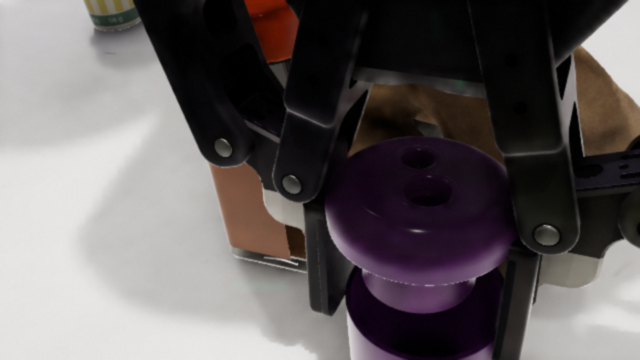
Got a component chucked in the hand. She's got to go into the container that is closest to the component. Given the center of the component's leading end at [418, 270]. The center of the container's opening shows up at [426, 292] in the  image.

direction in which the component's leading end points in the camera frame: [0.05, 0.81, 0.59]
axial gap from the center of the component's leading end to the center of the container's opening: 0.63 cm
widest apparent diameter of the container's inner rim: 153 px
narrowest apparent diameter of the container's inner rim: 118 px
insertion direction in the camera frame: [0.09, 0.77, 0.64]
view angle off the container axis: 40 degrees
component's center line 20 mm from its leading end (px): [421, 210]
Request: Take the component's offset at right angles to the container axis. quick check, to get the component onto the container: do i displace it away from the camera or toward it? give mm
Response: toward the camera, 1.7 mm
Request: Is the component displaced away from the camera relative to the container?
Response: Yes
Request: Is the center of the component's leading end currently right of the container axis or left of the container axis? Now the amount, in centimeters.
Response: 0.23 cm left
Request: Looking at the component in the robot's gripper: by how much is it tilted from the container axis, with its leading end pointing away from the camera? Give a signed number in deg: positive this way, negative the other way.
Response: -4
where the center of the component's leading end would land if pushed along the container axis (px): [417, 286]
